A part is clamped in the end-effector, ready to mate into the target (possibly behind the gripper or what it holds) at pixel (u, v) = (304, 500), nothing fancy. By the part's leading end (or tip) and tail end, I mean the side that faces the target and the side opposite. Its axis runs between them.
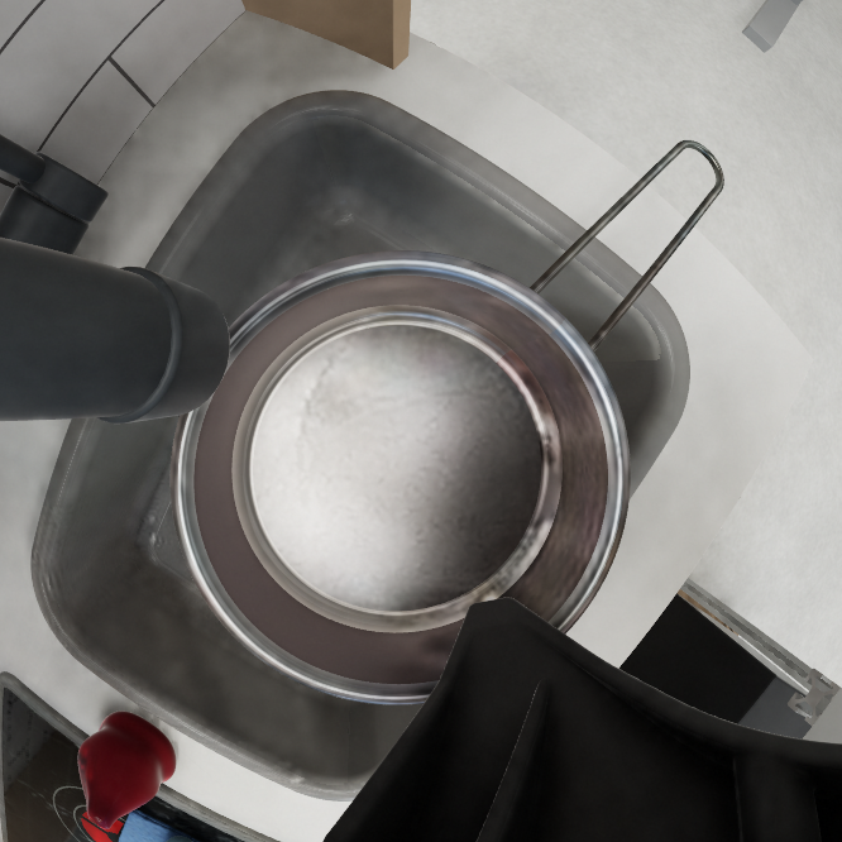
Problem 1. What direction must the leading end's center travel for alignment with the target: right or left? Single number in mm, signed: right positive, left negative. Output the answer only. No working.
-30.2
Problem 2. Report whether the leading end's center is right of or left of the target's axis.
Right
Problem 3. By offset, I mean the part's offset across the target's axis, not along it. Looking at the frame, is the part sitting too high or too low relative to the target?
Too high
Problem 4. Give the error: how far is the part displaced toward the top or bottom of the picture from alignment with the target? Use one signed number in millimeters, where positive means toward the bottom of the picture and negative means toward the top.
-11.0 mm
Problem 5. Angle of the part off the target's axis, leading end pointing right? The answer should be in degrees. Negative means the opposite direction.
-4.2
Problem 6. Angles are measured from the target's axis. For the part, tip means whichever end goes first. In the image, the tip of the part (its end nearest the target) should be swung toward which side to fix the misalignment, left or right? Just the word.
right
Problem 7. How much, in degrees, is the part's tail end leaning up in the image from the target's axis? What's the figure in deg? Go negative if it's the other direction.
0.8
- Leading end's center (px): [399, 475]
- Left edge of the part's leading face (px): [241, 480]
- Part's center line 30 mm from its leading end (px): [408, 501]
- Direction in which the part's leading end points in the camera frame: [-0.19, -0.16, 0.97]
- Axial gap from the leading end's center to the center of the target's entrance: 19.5 mm
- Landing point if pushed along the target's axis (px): [400, 462]
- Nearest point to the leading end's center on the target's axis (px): [289, 517]
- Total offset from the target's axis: 32.2 mm
